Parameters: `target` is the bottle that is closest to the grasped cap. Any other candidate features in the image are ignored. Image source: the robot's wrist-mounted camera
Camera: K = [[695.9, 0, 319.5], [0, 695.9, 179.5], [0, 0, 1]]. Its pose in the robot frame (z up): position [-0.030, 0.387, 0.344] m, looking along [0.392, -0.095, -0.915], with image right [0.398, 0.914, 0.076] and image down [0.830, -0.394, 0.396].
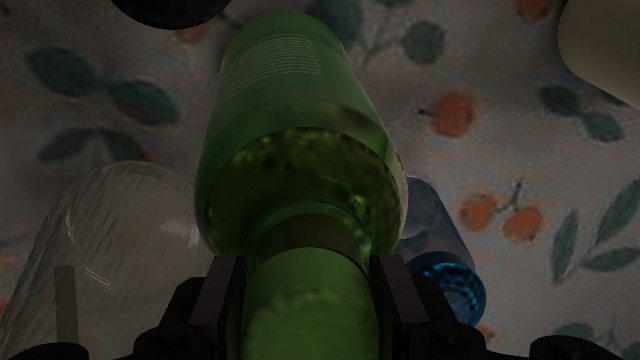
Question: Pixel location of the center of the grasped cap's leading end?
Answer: (307, 305)
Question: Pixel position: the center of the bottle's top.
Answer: (313, 297)
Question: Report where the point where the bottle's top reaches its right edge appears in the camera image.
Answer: (370, 290)
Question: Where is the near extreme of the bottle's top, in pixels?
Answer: (308, 246)
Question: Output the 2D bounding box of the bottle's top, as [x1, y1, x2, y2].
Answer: [256, 246, 370, 343]
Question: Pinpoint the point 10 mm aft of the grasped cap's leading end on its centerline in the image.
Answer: (309, 329)
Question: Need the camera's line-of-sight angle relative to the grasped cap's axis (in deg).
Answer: 30
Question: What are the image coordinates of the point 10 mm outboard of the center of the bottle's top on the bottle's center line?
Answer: (316, 322)
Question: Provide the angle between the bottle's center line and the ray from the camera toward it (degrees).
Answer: 33
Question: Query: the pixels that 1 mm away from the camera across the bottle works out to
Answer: 3.7
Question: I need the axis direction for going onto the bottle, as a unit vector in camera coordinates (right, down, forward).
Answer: [-0.08, -0.40, 0.92]
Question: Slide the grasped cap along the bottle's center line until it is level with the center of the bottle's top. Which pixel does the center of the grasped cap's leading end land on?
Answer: (306, 298)
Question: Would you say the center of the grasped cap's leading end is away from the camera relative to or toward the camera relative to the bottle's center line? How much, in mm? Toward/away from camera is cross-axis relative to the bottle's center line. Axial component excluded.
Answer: 0 mm
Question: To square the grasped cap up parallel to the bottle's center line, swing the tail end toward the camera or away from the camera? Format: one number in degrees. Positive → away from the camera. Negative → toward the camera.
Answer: 4
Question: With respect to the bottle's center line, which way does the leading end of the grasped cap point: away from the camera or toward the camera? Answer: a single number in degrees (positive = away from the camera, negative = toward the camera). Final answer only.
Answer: 4
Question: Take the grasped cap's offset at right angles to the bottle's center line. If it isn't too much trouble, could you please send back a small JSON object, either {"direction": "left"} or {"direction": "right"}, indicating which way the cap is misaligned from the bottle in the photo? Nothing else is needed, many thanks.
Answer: {"direction": "left"}
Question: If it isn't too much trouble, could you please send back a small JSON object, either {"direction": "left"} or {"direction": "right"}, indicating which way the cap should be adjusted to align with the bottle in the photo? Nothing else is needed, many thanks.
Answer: {"direction": "right"}
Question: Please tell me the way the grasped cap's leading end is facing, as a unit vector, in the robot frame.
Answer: [0.06, -0.01, -1.00]
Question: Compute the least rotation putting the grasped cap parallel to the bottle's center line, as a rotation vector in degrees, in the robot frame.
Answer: [1, 4, 0]
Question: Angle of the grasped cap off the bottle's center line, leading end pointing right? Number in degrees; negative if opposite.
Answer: 1
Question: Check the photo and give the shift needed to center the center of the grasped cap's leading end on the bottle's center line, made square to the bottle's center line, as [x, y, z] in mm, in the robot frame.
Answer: [0.2, 1.6, 0.0]
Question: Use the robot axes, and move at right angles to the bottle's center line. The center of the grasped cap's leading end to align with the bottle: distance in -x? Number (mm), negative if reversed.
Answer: 0
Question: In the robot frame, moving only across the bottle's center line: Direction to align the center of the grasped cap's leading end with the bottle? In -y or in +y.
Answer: +y
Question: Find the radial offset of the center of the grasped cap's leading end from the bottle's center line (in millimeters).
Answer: 2
